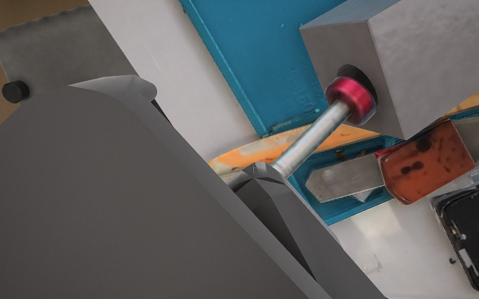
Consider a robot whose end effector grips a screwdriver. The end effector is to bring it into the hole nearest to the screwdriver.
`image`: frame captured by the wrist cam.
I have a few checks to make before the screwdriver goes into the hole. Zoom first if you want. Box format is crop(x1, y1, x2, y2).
crop(200, 0, 440, 240)
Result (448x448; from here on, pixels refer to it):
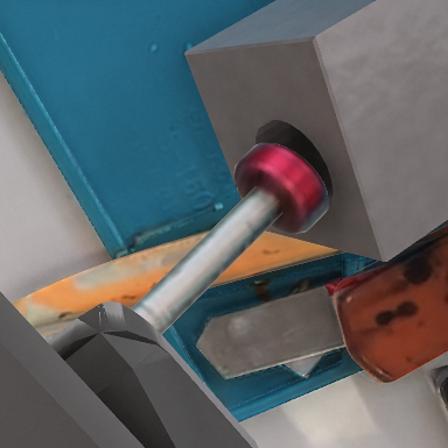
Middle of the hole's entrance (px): (292, 168)
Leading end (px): (291, 177)
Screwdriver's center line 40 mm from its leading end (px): (157, 310)
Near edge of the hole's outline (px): (318, 151)
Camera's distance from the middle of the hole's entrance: 16.5 cm
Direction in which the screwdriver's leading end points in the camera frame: [0.71, -0.68, 0.19]
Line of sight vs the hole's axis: 59°
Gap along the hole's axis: 3.6 mm
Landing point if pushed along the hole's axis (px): (304, 169)
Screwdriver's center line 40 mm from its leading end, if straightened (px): (133, 277)
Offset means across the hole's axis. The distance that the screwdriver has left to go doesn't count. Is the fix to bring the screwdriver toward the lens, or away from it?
Away from the lens, 3.8 mm.
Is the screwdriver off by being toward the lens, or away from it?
Toward the lens, 3.8 mm.
